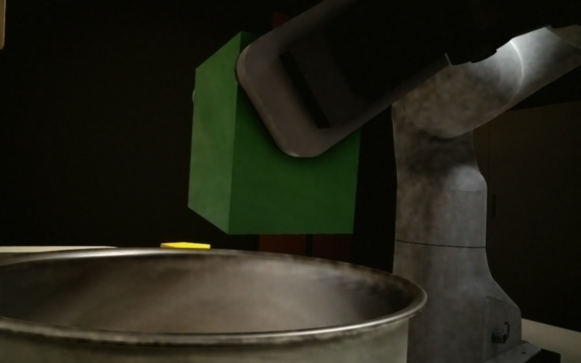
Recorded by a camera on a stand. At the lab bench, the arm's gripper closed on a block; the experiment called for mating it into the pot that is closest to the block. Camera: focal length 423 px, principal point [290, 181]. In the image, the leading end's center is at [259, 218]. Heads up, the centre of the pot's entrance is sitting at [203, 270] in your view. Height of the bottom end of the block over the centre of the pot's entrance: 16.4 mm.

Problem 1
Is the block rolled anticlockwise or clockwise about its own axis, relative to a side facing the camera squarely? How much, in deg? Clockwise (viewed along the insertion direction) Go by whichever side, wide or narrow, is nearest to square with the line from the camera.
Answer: 20° anticlockwise
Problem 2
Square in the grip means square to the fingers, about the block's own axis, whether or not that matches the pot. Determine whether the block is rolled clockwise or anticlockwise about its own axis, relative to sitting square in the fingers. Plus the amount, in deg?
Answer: 2° anticlockwise
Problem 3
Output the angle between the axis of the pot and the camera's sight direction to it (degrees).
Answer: 81
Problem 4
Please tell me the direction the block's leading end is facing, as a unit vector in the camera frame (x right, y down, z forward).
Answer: [-0.07, 1.00, 0.05]
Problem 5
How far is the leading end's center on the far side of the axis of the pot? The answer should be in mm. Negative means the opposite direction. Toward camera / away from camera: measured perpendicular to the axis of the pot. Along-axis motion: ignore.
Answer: -25.5
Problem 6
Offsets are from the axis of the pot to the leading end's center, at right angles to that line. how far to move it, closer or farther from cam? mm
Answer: farther, 25.5 mm
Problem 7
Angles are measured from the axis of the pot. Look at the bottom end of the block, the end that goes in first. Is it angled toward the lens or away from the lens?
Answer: away
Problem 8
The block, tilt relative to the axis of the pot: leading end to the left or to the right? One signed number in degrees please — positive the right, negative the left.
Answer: 0
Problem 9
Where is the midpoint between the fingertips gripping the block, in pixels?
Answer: [253, 106]
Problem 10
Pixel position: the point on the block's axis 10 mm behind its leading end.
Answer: [262, 175]
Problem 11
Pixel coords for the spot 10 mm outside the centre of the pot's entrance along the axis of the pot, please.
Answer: [205, 235]
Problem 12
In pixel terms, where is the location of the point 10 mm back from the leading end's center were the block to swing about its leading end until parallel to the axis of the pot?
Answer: [262, 175]
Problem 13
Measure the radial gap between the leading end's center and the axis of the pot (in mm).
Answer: 28.9
